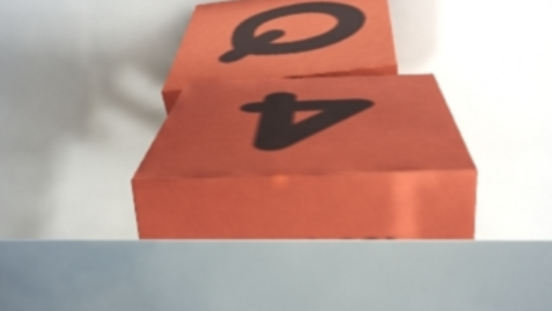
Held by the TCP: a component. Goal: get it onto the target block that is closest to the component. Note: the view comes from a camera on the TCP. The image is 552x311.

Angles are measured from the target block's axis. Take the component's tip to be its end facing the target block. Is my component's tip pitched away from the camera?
Yes.
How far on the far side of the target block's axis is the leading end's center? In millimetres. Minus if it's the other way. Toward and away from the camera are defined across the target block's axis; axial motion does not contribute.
-2
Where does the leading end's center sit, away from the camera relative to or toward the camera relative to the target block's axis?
toward
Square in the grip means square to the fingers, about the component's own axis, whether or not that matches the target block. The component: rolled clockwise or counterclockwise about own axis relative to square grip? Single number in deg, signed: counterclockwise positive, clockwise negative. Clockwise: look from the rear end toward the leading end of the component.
2
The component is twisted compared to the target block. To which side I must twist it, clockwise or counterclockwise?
Counterclockwise
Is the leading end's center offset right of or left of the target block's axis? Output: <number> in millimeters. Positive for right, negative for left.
4
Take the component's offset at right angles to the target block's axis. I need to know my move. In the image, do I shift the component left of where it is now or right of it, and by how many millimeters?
Left of it, 4 mm
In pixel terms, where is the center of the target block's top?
(295, 177)
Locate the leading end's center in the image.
(313, 190)
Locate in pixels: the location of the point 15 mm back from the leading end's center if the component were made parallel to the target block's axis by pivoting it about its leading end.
(311, 234)
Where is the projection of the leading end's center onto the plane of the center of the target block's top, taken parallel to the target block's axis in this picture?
(314, 168)
